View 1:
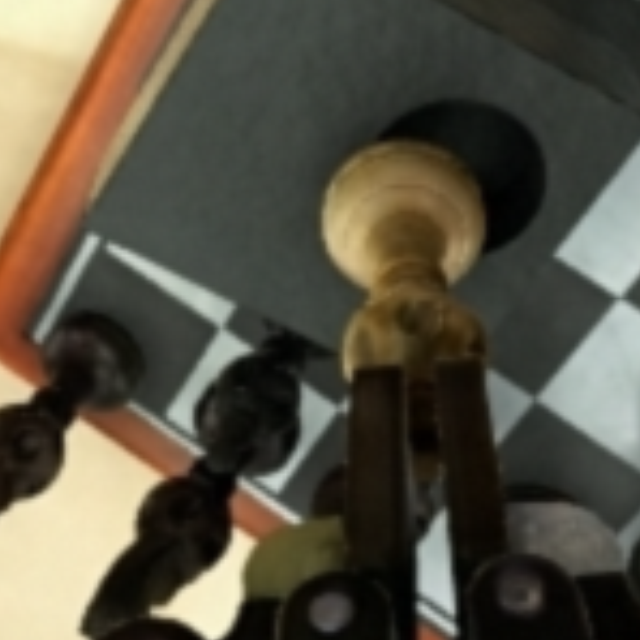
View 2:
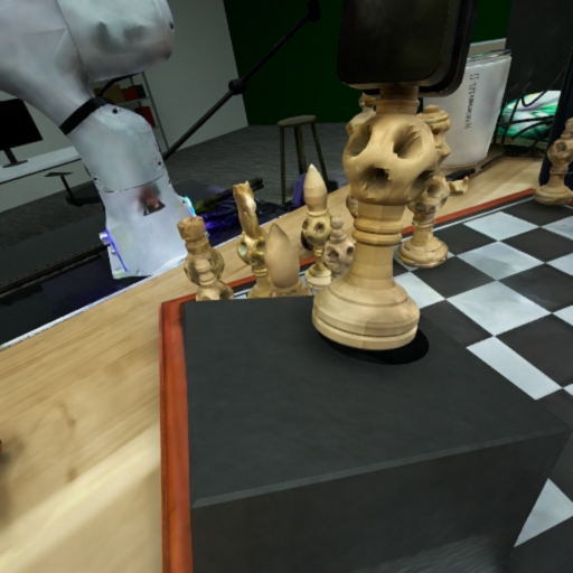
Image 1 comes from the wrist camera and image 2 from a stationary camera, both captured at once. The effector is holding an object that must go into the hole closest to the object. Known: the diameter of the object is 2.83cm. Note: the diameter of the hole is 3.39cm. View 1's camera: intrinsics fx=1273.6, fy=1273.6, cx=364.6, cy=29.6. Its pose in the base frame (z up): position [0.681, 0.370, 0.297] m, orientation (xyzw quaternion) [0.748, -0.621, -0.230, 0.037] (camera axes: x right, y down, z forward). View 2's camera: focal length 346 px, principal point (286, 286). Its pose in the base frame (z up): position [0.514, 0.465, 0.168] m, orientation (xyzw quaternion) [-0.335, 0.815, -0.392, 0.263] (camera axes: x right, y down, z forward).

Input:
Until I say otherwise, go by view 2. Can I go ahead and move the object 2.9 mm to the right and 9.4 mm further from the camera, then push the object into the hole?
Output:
Not yet. Swing the object's tail end 2 degrees to the right, pivoting on its leading end. Then make that move, and push it straight in.
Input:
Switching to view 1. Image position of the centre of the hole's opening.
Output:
(454, 182)
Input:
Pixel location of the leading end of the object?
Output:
(402, 208)
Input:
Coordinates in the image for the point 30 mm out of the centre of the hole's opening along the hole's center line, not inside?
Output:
(468, 275)
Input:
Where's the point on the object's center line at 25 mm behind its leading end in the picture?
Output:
(408, 284)
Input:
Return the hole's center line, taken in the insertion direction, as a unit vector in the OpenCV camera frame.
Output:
[-0.01, -0.39, 0.92]
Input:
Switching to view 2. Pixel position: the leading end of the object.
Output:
(362, 325)
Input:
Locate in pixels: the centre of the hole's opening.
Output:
(371, 332)
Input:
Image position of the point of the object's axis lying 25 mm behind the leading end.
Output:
(374, 237)
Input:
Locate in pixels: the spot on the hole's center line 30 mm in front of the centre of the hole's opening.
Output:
(389, 237)
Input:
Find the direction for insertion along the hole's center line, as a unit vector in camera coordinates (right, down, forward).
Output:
[-0.07, 0.92, 0.38]
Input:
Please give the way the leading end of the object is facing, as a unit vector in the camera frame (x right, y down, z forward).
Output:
[-0.04, 0.93, 0.36]
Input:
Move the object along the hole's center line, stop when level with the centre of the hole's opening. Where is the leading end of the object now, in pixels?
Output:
(358, 345)
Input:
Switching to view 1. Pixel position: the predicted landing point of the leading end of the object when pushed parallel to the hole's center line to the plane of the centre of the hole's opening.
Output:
(401, 189)
